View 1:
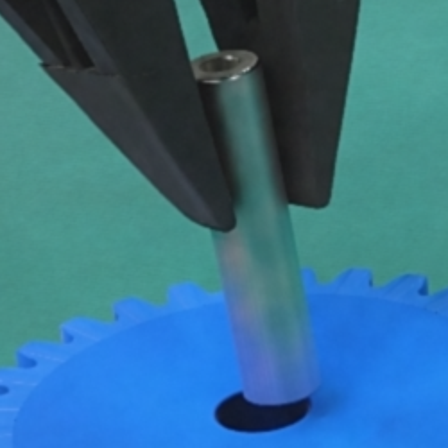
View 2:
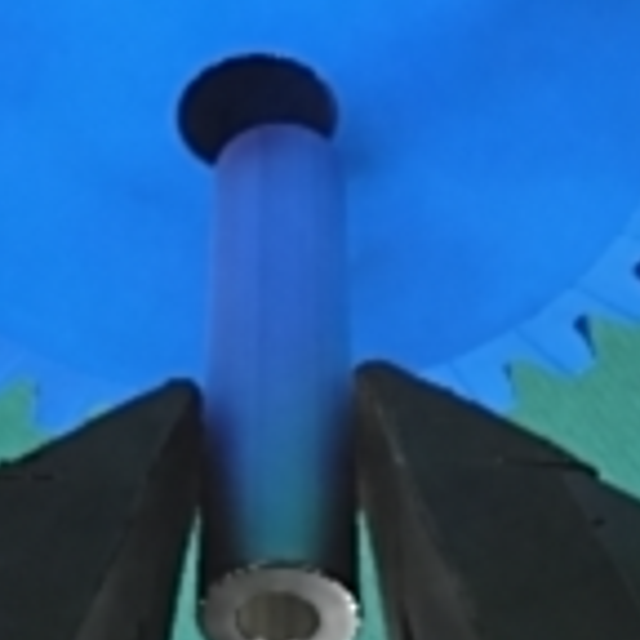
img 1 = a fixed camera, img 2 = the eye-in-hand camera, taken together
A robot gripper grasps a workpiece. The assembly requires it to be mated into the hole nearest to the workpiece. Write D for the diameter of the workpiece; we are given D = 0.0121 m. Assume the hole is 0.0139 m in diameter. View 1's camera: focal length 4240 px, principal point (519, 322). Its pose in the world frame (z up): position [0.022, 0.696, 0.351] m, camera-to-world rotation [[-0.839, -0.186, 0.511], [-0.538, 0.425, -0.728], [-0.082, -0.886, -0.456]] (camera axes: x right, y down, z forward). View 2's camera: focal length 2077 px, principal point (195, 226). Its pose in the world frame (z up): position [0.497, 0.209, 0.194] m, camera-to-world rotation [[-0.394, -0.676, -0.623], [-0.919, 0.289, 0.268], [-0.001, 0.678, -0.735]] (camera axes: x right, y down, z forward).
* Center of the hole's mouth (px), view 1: (262, 408)
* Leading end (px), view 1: (283, 389)
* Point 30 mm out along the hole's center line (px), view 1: (240, 232)
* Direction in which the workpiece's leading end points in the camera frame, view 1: [0.15, 0.90, 0.41]
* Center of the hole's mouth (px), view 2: (256, 117)
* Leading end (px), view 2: (279, 175)
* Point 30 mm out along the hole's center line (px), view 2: (264, 353)
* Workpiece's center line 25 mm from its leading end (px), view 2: (279, 357)
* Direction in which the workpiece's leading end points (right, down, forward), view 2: [0.03, -0.62, 0.79]
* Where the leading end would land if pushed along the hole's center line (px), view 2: (278, 146)
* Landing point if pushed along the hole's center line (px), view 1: (286, 412)
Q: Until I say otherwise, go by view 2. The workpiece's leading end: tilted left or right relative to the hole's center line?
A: Right
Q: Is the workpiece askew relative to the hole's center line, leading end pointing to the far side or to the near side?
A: Far side
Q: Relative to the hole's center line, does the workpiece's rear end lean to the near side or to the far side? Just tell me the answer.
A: Near side
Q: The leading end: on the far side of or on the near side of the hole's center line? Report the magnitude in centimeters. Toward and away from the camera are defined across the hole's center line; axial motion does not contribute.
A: Far side, 0.36 cm
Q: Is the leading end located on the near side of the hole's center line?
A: No
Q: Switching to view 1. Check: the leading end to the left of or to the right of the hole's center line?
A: Right
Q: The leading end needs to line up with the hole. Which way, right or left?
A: Left
